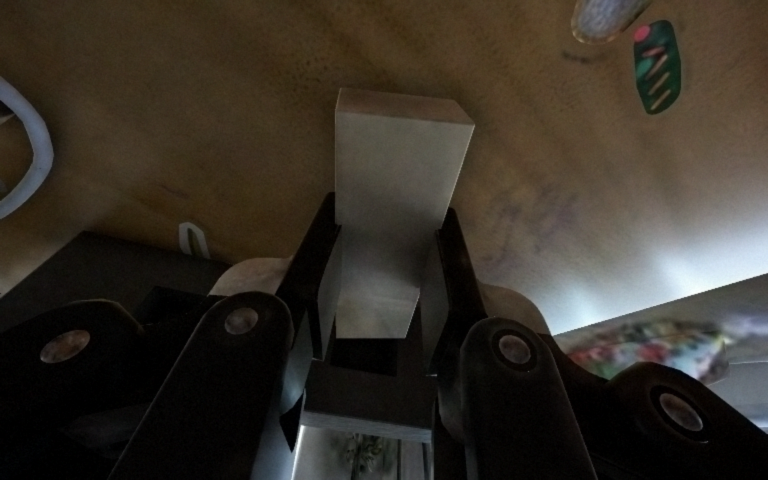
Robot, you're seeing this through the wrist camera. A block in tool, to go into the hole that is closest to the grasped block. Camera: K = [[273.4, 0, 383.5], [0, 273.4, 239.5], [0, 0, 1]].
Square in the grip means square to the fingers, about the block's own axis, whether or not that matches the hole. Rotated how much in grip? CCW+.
+8°
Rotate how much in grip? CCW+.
-8°
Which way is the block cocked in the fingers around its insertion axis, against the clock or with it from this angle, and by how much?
Against the clock, 8°
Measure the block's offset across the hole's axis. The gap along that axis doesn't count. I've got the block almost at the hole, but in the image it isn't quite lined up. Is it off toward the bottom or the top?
top
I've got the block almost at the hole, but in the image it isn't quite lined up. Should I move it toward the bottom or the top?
bottom
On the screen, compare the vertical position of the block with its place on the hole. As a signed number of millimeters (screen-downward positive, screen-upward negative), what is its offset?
-3.7 mm
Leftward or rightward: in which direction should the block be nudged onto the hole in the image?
Rightward
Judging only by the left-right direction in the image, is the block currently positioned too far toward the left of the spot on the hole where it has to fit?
Yes
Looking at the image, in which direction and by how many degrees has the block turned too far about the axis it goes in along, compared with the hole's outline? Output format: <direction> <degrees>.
counterclockwise 7
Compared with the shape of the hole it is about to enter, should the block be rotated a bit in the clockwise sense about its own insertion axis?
Yes
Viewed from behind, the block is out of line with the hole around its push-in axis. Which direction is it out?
Counterclockwise
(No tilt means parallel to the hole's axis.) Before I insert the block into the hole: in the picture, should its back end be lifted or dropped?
Dropped
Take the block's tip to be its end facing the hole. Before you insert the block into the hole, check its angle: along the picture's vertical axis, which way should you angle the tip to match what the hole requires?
Up
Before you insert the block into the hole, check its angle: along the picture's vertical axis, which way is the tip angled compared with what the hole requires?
Down
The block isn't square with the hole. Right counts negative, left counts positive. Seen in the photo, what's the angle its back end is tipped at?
11°
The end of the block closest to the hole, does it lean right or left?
It leans right.
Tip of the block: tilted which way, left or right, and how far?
11° to the right
